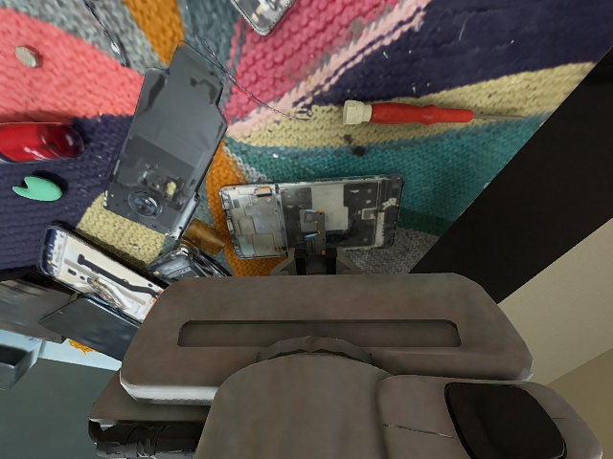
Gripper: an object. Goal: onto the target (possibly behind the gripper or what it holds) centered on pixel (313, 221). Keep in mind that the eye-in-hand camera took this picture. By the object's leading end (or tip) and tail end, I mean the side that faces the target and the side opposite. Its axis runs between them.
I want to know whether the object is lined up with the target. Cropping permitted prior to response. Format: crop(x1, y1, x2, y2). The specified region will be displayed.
crop(160, 40, 490, 370)
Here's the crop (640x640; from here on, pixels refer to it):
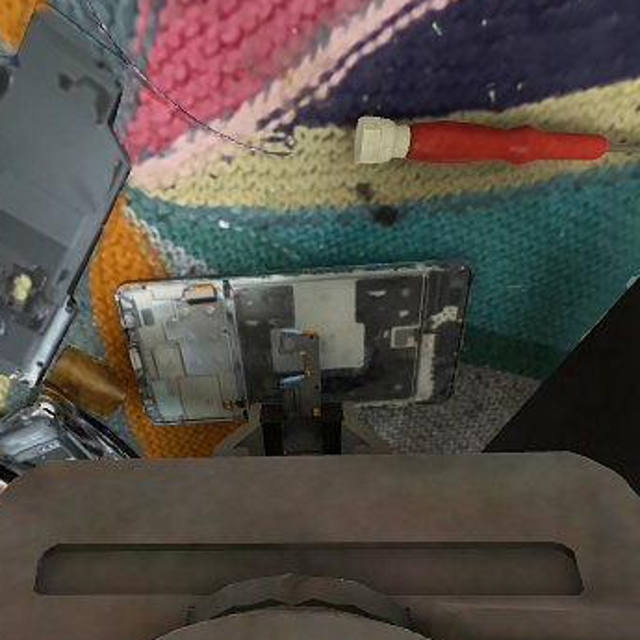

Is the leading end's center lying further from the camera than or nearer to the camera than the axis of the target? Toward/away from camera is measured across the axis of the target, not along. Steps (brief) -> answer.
Leading end at [301, 396], target at [297, 351]
Gap along the axis ≈ 18.0 mm
Pushed straight on, it lands at [299, 374]
Its miss has a component of 23.4 px further from the camera
Scale that way ≈ 1.83 px/mm
Offset = 23.4 / 1.83 = 12.8 mm
So: further

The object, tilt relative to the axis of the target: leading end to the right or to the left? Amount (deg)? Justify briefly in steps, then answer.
Leading end at [301, 396]
10 mm back along its center line: [302, 409]
If it were straight, that would be at [303, 410]
The difference has a component of 1.3 px to the left
At about 2.36 px/mm, that's 1.3 / 2.36 = 0.6 mm
Its tail end leans asin(0.6 / 10) = 3° that way, so its leading end points to the right
So: 3° right

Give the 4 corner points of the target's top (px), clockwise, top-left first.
[109, 283], [478, 260], [452, 407], [147, 426]

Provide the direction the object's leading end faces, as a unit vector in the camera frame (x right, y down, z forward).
[0.03, -0.52, 0.86]

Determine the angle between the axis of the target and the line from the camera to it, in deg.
30

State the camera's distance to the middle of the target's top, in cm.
21.2 cm

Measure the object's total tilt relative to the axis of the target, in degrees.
3
